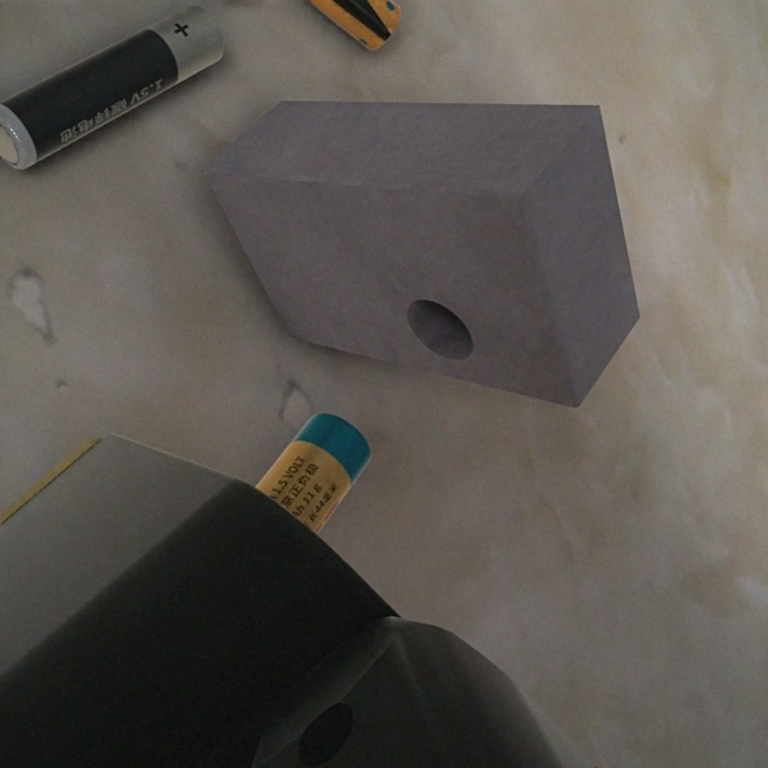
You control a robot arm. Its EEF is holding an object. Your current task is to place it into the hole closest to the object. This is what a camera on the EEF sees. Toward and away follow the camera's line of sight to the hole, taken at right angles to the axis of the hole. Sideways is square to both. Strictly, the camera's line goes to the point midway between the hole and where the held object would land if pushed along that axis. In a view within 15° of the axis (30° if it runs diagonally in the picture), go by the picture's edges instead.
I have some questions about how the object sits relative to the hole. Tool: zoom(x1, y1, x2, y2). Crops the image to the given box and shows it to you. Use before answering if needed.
zoom(150, 230, 510, 590)
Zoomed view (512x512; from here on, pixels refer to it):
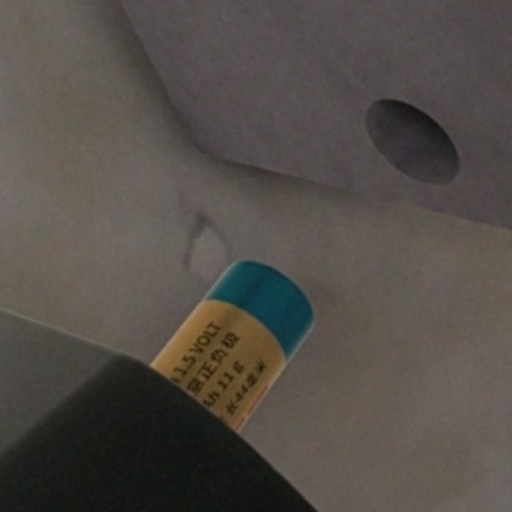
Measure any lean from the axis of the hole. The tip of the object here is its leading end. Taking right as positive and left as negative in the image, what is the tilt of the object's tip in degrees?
-3°
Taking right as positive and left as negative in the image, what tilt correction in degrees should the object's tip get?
3°
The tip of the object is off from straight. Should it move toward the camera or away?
toward
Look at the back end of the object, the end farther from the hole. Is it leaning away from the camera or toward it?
Toward it
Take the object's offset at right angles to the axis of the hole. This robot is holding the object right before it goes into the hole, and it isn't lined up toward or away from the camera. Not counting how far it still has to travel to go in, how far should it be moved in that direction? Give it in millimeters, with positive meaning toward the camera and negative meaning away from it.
-2.4 mm
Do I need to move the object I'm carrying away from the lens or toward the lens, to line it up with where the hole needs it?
I need to move it away from the lens.
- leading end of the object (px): (274, 292)
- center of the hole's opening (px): (411, 142)
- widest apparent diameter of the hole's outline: 112 px
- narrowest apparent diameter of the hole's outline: 61 px
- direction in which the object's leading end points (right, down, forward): [0.50, -0.67, 0.55]
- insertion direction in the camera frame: [0.57, -0.67, 0.47]
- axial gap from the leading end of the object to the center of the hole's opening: 25.0 mm
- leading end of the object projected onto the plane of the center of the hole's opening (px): (413, 128)
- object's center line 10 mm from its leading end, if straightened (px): (211, 366)
